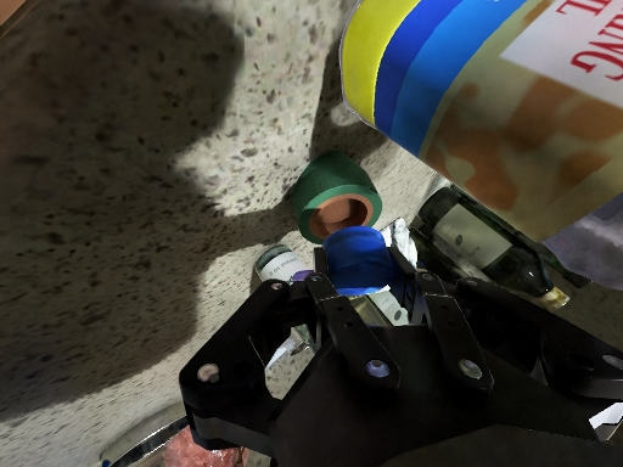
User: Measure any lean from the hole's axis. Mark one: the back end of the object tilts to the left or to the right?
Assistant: left
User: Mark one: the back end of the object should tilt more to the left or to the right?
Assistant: right
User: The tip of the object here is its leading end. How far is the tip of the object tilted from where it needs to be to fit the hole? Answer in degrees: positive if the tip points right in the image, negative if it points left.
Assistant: +8°
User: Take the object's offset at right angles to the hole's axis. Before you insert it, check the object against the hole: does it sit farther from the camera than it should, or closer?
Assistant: Closer
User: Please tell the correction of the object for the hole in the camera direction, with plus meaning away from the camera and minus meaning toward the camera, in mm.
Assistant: +11 mm
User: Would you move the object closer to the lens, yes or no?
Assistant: No
